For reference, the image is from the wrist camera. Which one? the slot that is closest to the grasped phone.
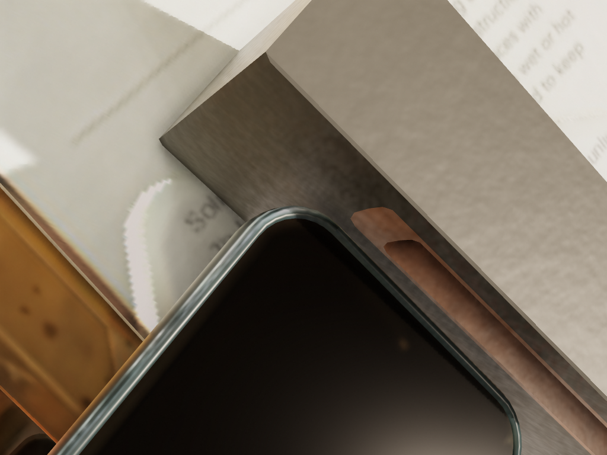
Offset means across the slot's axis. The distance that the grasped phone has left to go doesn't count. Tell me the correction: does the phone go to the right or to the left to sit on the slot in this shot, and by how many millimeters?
To the right, 27 millimeters
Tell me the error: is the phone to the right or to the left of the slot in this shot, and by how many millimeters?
To the left, 27 millimeters
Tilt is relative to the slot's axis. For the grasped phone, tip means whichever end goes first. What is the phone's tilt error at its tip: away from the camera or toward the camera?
The tip is off by 5° away from the camera.
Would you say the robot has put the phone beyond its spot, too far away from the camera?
No
